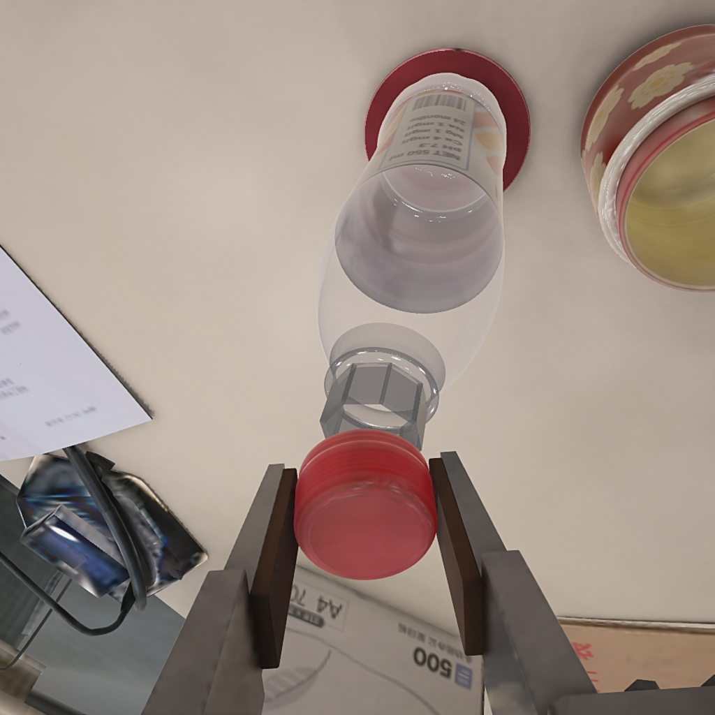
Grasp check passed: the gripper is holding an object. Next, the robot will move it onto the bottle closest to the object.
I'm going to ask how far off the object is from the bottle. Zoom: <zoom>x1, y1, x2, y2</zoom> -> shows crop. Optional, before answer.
<zoom>260, 350, 480, 570</zoom>
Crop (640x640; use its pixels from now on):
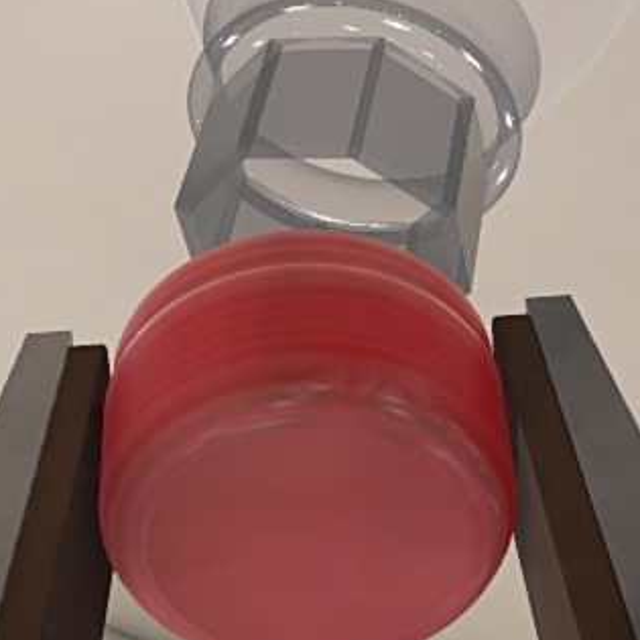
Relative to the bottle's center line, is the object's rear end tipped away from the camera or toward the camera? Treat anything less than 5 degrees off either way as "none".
toward
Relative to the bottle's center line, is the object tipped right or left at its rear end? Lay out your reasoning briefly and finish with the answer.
Leading end at [303, 379]
10 mm back along its center line: [306, 466]
If it were straight, that would be at [279, 480]
The difference has a component of 22.7 px right
At about 12.74 px/mm, that's 22.7 / 12.74 = 1.8 mm
Its rear end leans asin(1.8 / 10) = 10° that way, so its leading end points left
Answer: right
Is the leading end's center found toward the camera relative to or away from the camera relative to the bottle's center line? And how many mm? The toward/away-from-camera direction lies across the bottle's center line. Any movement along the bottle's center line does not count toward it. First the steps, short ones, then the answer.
Leading end at [303, 379], bottle at [322, 249]
Gap along the axis ≈ 12.1 mm
Pushed straight on, it lands at [329, 271]
Its miss has a component of 19.4 px away from the camera
Scale that way ≈ 7.43 px/mm
Offset = 19.4 / 7.43 = 2.6 mm
Answer: 2.6 mm away
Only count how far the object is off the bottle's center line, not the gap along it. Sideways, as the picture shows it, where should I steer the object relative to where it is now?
Further left
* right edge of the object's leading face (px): [488, 403]
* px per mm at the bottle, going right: 11.4
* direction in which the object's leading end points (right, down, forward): [-0.01, -0.49, 0.87]
